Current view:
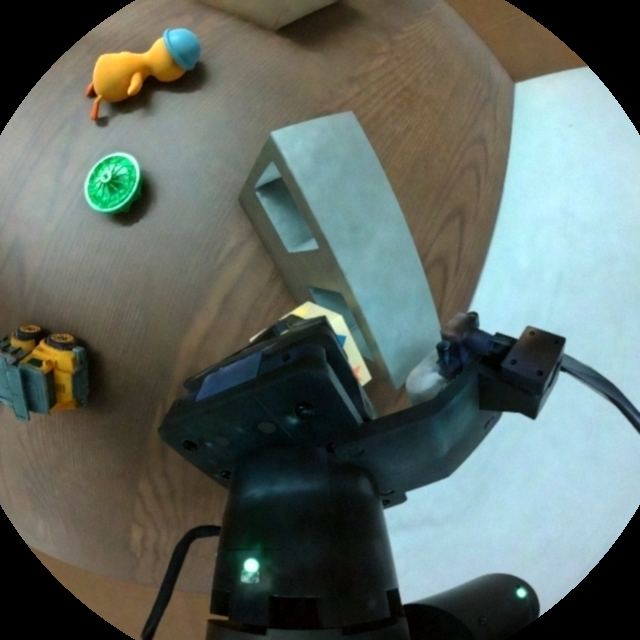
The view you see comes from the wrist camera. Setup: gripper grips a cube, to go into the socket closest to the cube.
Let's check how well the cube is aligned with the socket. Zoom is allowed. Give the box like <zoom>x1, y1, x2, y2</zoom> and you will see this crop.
<zoom>280, 240, 450, 410</zoom>
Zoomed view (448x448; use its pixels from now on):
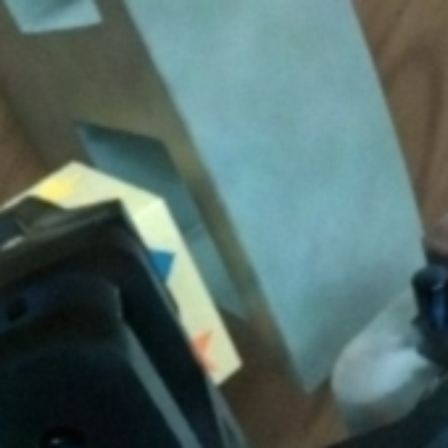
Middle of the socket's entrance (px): (154, 214)
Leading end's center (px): (155, 257)
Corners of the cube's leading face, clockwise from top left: (74, 159), (164, 196), (244, 365), (149, 298)
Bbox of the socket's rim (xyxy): [69, 119, 251, 323]
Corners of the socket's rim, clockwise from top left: (69, 119), (162, 138), (251, 323), (149, 265)
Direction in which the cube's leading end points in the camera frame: [0.80, -0.55, 0.23]
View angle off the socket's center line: 73 deg
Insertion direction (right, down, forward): [0.79, -0.56, 0.25]
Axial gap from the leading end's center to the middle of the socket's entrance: 5.5 mm
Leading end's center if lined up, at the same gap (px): (137, 227)
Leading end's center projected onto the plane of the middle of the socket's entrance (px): (172, 244)
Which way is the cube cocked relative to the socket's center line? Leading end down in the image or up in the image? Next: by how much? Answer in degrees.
1 deg down
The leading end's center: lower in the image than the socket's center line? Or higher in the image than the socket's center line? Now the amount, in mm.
8.7 mm lower
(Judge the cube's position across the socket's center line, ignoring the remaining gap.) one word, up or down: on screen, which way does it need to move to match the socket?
up
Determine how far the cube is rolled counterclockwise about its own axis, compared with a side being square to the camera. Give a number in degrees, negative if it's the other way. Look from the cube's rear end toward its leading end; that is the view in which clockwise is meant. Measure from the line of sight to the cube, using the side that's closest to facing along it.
-30
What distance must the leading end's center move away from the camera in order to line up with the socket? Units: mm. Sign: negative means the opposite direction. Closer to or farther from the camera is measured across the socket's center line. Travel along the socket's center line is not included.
-2.9
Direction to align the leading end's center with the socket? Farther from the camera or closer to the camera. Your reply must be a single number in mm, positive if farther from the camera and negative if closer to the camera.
-2.9
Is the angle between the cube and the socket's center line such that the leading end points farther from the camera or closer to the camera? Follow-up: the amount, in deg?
1 deg closer
